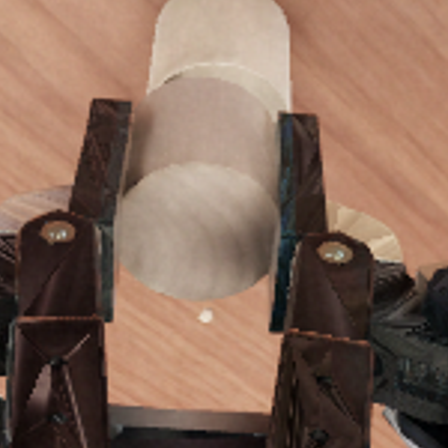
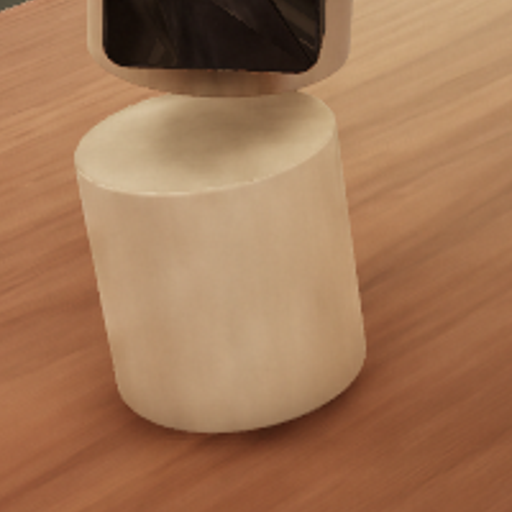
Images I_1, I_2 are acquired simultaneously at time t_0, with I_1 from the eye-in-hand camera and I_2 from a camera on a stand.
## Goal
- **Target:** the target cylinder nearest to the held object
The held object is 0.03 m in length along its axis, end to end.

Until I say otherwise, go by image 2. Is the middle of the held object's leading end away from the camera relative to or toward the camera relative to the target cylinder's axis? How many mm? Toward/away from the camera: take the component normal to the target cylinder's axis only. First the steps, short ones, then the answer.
Image 2: leading end at [219, 45], target cylinder at [204, 133]
Image 1: leading end at [201, 142], target cylinder at [217, 123]
Let g be the gap along the axis, d the offset away from image 2's camera, and s the offset to the right in image 2
s ≈ 3.1 mm
In image 2 it looks 9.2 mm out along the axis: 0.92 g + 0.39 d = 9.2
In image 1 it looks -2.8 mm across the axis (right is positive): -0.99 d - 0.17 s = -2.8
Solving: g = 9.0 mm, d = 2.3 mm
=> Away, 2.3 mm
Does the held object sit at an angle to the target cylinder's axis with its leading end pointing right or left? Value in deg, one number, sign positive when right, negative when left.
-9
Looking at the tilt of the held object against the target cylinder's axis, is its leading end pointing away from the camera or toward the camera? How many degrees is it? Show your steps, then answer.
If it were straight, the held object would be seen about 70° from end-on
It's seen about 68° from end-on
Its rear end leans 70 - 68 = 2° toward the camera, so its leading end points away from the camera
=> Away, 2 degrees
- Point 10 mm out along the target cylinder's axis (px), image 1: [215, 157]
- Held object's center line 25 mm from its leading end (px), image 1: [197, 219]
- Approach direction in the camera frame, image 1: [0.03, -0.67, 0.75]
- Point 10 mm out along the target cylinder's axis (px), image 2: [190, 48]
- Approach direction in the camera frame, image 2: [0.13, 0.92, 0.36]
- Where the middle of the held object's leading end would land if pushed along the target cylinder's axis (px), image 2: [230, 121]
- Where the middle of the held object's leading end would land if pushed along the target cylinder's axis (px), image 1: [203, 111]
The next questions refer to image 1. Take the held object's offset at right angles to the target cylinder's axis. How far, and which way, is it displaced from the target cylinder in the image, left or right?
2.9 mm left
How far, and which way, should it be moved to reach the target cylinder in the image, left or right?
2.9 mm right
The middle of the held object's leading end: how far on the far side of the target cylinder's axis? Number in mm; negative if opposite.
-2.6
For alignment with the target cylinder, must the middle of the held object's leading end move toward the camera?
No
